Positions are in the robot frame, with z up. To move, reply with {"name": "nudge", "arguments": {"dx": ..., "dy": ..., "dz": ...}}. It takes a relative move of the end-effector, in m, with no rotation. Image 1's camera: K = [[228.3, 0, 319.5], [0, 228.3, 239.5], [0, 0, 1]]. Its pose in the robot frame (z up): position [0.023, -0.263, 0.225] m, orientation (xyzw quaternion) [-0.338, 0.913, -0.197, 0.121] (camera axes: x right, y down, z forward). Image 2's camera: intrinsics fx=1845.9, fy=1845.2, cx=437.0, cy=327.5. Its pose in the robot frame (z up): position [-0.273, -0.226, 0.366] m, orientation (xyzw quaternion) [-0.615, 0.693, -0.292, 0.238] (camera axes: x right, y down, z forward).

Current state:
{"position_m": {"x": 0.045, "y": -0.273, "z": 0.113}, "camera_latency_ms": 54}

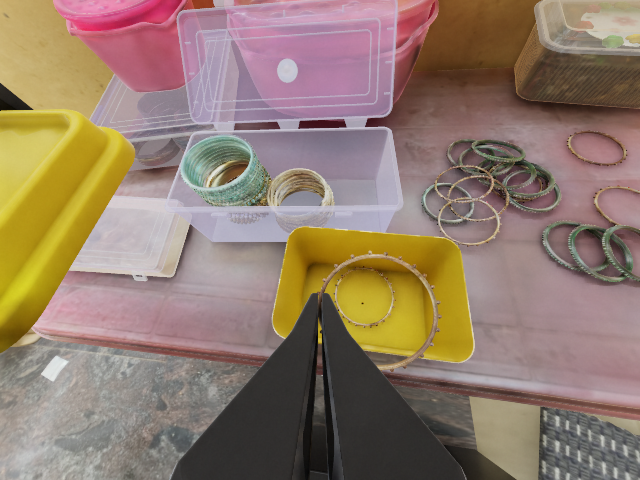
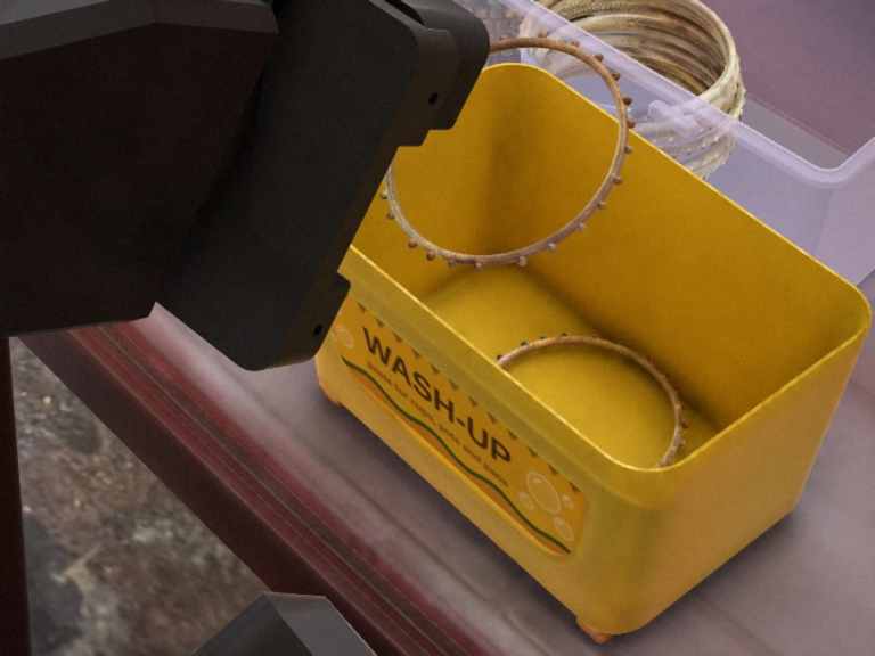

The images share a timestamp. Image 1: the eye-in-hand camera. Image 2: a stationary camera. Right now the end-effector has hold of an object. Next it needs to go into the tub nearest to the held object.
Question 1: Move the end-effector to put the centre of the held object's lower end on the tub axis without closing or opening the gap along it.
{"name": "nudge", "arguments": {"dx": 0.014, "dy": -0.021, "dz": 0.000}}
